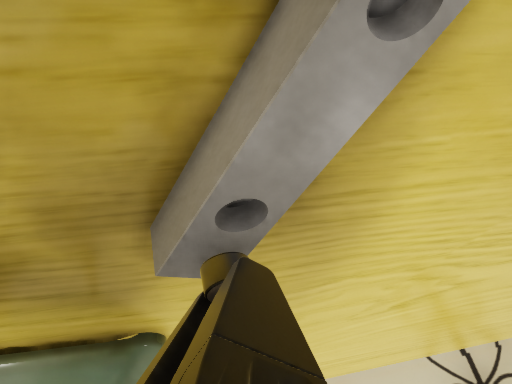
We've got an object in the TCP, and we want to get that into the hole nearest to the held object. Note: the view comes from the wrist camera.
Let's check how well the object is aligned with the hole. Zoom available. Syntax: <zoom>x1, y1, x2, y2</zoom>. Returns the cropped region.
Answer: <zoom>130, 160, 280, 310</zoom>
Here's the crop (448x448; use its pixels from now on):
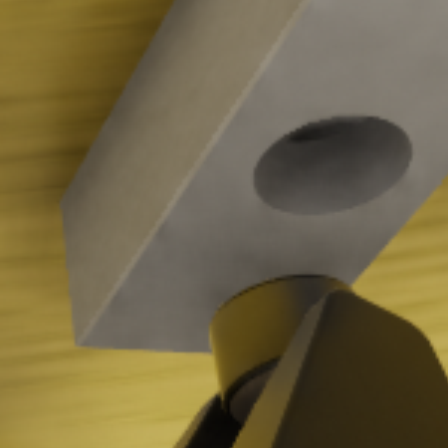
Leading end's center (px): (283, 313)
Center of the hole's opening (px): (333, 167)
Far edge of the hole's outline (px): (341, 211)
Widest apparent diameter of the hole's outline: 163 px
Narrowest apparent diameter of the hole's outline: 93 px
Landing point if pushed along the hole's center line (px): (268, 243)
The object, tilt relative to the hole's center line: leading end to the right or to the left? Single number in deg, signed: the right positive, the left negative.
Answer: -1
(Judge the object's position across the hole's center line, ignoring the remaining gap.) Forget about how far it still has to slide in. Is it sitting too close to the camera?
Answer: No
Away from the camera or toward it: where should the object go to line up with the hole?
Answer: Toward it
